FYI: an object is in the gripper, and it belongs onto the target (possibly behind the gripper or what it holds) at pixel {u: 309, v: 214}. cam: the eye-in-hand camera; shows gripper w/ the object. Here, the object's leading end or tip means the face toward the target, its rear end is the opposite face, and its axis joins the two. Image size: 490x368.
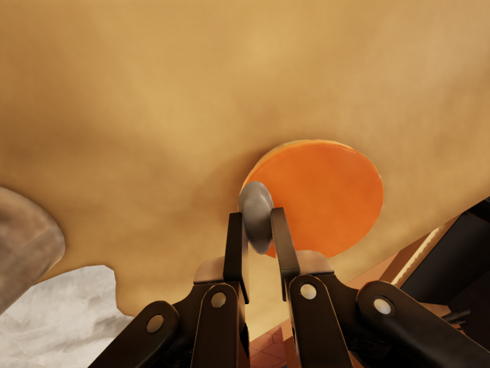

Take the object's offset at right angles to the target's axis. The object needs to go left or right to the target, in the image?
Right
